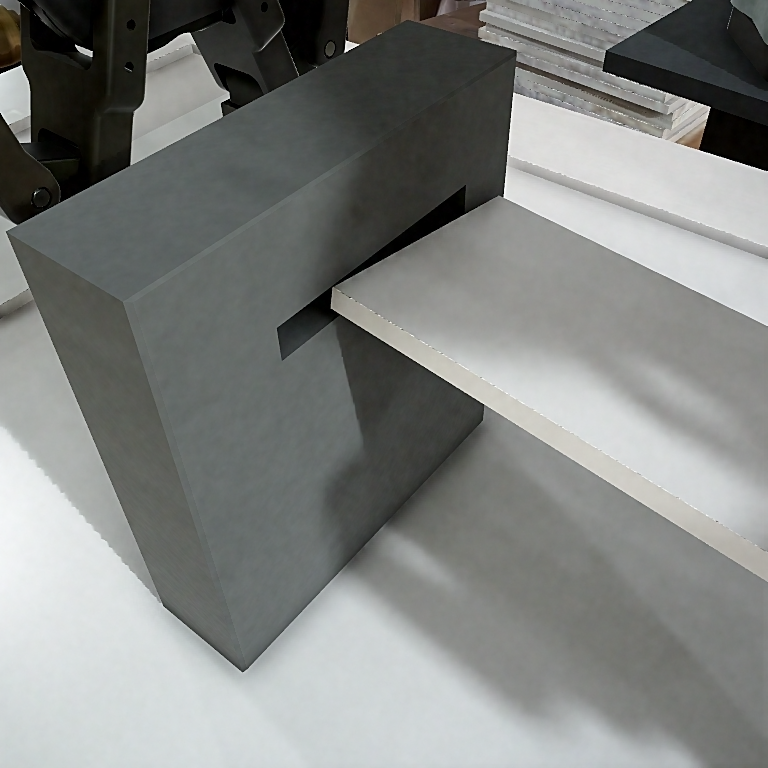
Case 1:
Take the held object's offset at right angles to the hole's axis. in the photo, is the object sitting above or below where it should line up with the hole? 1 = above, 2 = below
1
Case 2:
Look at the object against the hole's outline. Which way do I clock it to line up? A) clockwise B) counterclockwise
B
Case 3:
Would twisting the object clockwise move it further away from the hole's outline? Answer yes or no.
Yes
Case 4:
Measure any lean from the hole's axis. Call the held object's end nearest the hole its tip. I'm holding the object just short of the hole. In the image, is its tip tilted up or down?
Up
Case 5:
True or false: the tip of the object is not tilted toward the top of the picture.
False
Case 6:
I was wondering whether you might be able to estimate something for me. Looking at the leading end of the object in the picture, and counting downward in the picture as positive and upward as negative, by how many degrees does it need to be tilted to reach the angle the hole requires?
+4°
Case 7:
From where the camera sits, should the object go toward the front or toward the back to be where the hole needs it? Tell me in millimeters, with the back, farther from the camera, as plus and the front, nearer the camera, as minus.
-10.1 mm
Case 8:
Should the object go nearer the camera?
Yes
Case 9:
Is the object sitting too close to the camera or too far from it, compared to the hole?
Too far
